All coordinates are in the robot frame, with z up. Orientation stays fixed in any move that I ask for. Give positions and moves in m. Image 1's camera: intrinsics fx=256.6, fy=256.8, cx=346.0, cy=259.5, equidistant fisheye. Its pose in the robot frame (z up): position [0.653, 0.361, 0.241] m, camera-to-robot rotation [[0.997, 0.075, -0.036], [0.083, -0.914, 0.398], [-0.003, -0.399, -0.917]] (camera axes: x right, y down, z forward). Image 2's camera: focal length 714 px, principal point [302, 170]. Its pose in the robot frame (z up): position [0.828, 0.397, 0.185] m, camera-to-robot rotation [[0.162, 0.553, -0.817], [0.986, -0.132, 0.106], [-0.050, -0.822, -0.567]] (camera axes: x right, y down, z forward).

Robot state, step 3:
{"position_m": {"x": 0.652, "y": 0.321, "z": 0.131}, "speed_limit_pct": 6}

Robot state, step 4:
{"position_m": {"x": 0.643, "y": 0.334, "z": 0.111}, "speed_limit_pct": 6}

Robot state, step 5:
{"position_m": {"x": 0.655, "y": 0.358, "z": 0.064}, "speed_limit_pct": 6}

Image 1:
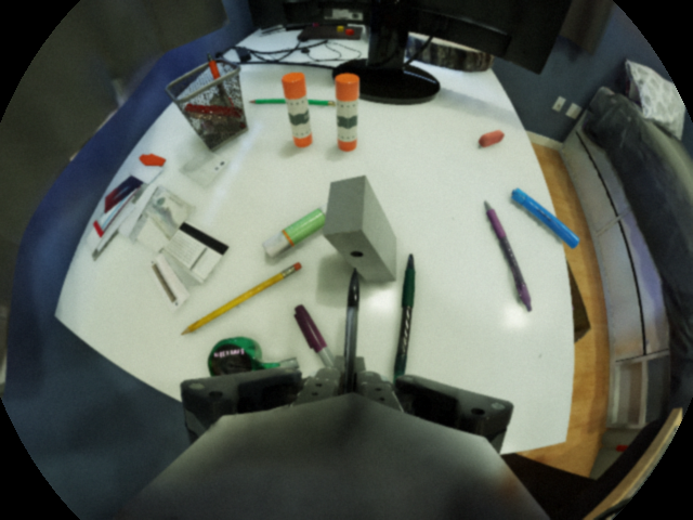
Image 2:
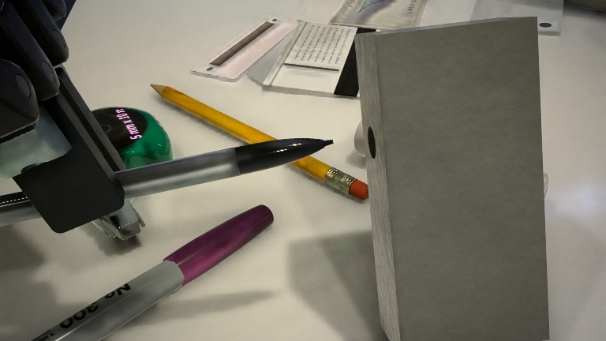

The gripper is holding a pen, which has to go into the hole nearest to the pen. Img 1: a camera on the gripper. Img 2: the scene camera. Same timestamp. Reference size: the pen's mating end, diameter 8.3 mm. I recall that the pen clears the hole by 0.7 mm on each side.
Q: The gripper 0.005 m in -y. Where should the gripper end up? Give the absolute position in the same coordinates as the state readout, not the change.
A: {"x": 0.655, "y": 0.353, "z": 0.064}
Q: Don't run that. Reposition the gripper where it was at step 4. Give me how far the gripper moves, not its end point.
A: {"x": -0.012, "y": -0.024, "z": 0.047}
